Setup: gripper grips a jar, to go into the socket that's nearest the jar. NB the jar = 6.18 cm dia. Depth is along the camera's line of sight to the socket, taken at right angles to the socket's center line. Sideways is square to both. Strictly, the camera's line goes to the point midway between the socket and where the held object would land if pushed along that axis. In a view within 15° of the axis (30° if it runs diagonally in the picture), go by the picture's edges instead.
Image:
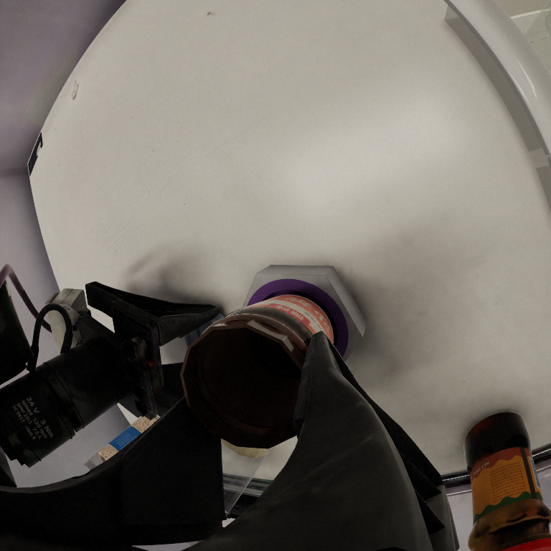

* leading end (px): (290, 336)
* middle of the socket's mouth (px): (293, 331)
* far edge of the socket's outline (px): (273, 358)
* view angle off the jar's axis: 18°
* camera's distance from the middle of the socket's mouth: 20.5 cm
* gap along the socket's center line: 8 mm
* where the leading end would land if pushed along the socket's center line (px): (294, 331)
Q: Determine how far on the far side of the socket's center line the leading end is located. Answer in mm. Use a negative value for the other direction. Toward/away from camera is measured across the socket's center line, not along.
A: -1
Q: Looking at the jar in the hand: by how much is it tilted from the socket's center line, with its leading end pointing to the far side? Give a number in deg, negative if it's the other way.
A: 18
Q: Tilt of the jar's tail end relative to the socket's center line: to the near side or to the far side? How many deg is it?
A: near side, 18°
